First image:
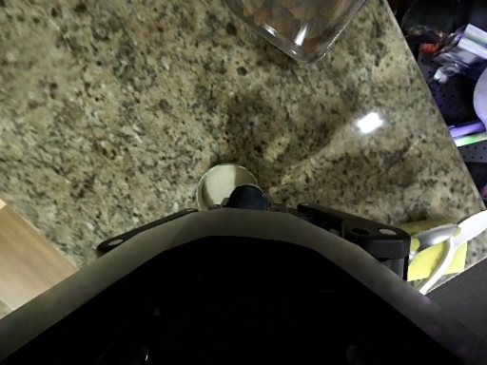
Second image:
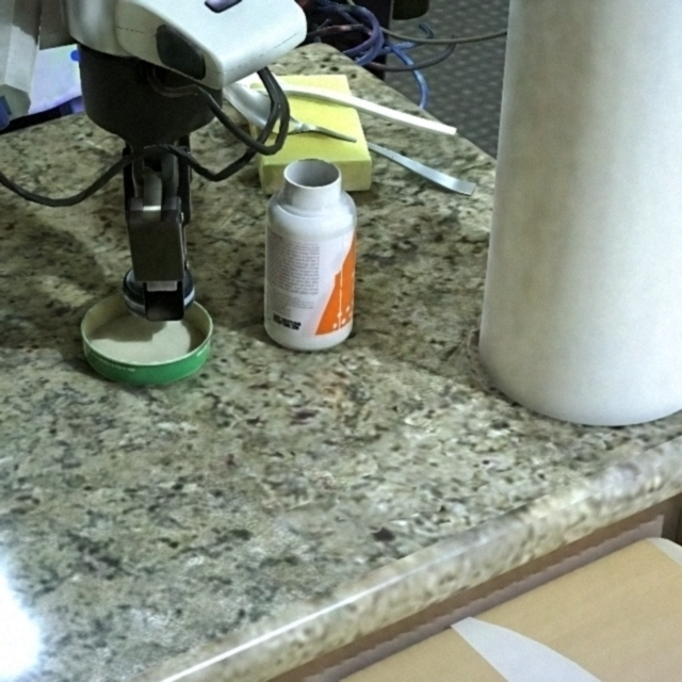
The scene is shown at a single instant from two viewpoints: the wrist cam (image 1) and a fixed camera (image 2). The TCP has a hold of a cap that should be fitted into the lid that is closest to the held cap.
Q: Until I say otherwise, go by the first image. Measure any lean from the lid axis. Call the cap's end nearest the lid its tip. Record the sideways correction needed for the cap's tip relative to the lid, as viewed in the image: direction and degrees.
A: Left, 4°
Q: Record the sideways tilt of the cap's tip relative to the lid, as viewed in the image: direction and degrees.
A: Right, 4°
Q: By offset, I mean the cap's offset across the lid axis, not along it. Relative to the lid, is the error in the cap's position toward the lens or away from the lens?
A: Away from the lens
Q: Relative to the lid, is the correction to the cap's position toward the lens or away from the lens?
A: Toward the lens
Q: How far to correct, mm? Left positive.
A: 22.0 mm
